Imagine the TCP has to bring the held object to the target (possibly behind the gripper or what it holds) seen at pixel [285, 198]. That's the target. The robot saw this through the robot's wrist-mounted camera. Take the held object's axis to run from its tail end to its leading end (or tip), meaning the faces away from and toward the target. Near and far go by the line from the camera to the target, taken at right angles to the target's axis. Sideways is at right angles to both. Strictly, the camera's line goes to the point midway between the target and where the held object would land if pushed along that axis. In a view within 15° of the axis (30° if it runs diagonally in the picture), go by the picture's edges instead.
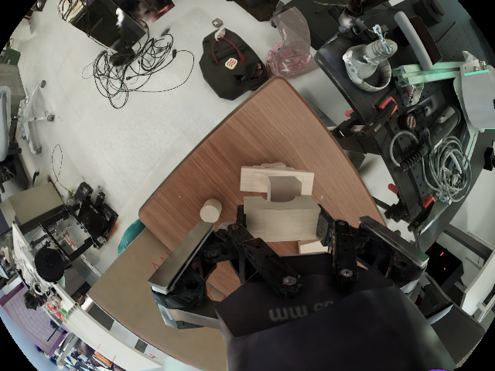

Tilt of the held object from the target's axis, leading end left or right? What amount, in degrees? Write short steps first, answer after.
Leading end at [276, 210]
20 mm back along its center line: [280, 221]
If it were straight, that would be at [280, 220]
The difference has a component of 0.2 px right
At about 1.21 px/mm, that's 0.2 / 1.21 = 0.2 mm
Its tail end leans asin(0.2 / 20) = 1° that way, so its leading end points left
So: 1° left
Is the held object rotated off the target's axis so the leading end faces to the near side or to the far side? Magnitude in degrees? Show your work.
If it were straight, the held object would be seen about 24° from end-on
It's seen about 27° from end-on
Its tail end leans 27 - 24 = 3° to the far side, so its leading end points to the near side
So: 3° to the near side
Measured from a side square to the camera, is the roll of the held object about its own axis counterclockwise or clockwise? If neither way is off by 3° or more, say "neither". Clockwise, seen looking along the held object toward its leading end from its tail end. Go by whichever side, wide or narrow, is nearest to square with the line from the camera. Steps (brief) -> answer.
Across its leading end, its midline runs from [243, 211] to [308, 210]
Square to the camera, that would run from [246, 222] to [307, 198]
So it's rolled about 23° clockwise
So: Clockwise
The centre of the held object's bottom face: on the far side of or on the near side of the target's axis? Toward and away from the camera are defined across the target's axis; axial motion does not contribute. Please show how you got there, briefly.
Leading end at [276, 210], target at [285, 198]
Gap along the axis ≈ 2.5 mm
Pushed straight on, it lands at [276, 209]
Its miss has a component of 6.6 px to the far side
Scale that way ≈ 1.0 px/mm
Offset = 6.6 / 1.0 = 6.6 mm
So: Far side
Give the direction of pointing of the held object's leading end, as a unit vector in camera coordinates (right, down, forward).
[-0.02, -0.29, 0.96]
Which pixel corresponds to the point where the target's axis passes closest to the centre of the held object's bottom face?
[286, 199]
